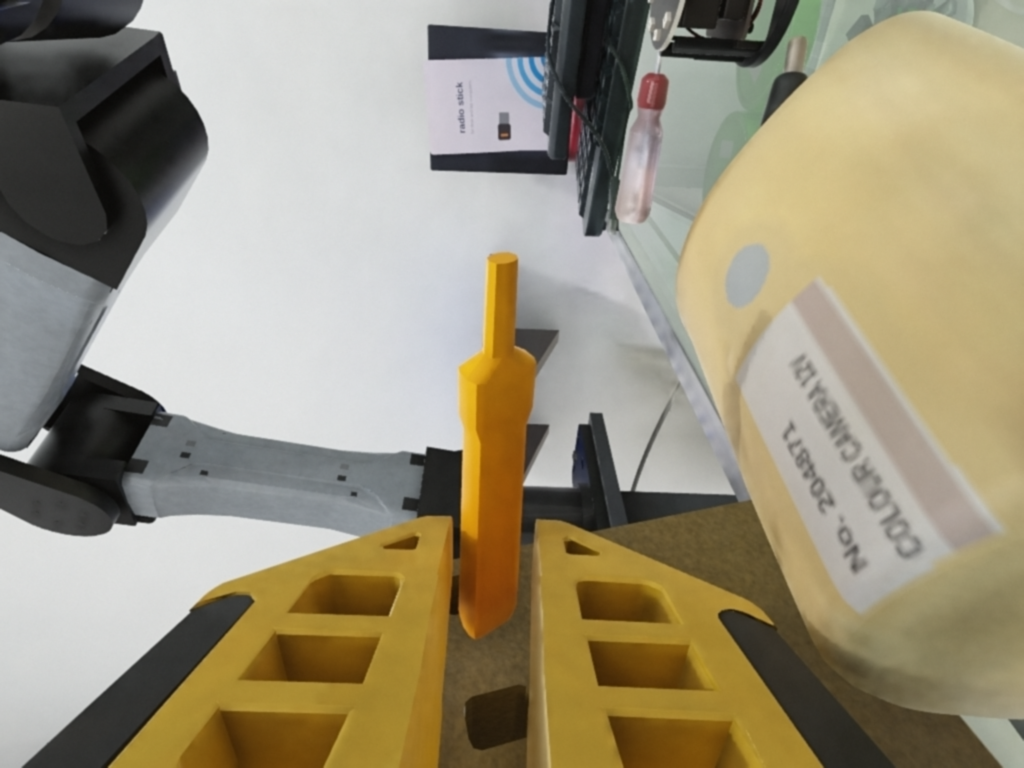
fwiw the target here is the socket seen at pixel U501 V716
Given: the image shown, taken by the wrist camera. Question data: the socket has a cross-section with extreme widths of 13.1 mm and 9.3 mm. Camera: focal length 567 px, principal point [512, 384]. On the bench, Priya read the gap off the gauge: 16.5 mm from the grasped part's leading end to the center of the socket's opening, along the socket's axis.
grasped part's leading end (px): [487, 617]
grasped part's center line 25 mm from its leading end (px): [490, 527]
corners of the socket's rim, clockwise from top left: [460, 699], [528, 681], [542, 733], [471, 753]
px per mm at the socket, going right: 5.5
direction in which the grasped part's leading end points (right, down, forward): [-0.05, 0.80, 0.60]
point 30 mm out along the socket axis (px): [508, 628]
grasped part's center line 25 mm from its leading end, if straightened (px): [490, 528]
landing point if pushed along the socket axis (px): [485, 663]
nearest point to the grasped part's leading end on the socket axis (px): [504, 671]
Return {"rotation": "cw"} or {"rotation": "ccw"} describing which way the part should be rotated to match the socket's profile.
{"rotation": "cw"}
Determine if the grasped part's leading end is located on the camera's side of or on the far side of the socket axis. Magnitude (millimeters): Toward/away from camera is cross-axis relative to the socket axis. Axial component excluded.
9 mm to the far side
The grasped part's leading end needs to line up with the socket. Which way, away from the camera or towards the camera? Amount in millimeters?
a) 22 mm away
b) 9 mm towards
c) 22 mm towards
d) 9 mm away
b
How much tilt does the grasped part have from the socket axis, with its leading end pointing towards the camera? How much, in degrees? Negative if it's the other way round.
0
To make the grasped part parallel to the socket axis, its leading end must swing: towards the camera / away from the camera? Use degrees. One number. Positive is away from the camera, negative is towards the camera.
0
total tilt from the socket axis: 1 degree
